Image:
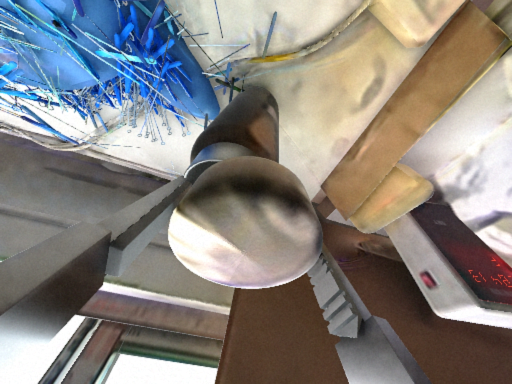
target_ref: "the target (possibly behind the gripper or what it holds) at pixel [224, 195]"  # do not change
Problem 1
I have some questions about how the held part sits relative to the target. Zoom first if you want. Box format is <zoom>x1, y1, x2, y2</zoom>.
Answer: <zoom>180, 70, 410, 300</zoom>
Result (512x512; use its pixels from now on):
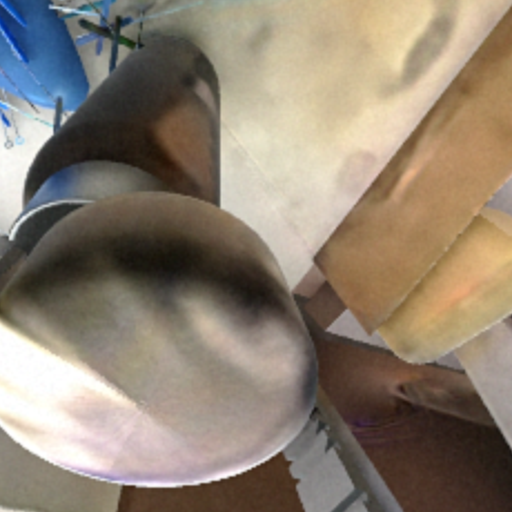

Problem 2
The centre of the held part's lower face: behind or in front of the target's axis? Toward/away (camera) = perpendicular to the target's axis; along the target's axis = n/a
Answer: In front

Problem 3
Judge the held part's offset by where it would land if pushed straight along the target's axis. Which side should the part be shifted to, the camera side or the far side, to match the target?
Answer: The far side, 9.7 mm.

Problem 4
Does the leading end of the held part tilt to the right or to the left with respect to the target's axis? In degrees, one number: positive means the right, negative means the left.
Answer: -1.4

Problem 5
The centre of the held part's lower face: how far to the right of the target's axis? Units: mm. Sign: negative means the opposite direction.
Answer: 17.7

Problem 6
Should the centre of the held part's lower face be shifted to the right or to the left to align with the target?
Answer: Left

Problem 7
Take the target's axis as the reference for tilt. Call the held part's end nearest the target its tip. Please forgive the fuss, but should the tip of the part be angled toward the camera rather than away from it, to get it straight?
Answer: Yes

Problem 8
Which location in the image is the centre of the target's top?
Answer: (100, 280)

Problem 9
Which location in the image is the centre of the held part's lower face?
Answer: (154, 316)

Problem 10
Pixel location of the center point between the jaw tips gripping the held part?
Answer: (157, 327)

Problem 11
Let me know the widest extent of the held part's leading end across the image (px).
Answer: 264 px

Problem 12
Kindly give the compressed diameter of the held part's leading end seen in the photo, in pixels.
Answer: 206 px

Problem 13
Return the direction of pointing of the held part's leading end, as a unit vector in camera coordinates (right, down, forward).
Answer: [0.04, -0.54, 0.84]

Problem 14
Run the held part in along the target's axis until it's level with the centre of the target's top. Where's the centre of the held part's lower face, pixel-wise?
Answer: (162, 273)
